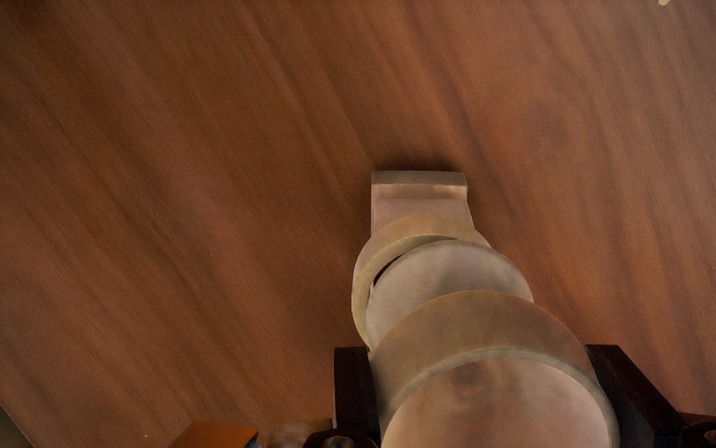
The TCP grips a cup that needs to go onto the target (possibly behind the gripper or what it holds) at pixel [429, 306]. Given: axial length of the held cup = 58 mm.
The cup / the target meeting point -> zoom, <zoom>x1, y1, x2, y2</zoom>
<zoom>220, 78, 590, 448</zoom>
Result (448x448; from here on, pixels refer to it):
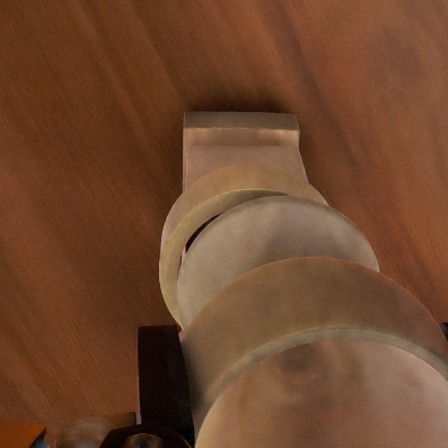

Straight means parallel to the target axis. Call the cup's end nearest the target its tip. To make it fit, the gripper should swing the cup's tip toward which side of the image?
Right

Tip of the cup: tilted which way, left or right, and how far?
4° to the left

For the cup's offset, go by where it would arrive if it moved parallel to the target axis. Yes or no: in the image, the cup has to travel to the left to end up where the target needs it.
Yes

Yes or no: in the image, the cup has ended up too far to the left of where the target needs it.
No

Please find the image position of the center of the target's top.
(253, 276)

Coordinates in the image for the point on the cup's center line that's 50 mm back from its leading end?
(324, 432)

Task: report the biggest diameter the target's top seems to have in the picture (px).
190 px

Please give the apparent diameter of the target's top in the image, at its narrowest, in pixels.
168 px

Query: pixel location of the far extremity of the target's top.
(265, 357)

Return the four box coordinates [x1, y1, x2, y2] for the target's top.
[159, 188, 348, 357]

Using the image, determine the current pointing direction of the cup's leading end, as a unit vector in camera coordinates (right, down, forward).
[-0.04, -0.35, 0.93]

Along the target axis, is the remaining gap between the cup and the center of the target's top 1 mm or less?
No

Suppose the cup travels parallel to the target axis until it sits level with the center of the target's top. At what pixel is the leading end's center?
(273, 269)

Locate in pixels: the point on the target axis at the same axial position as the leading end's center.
(255, 293)

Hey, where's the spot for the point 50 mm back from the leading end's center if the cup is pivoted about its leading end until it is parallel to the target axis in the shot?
(302, 438)
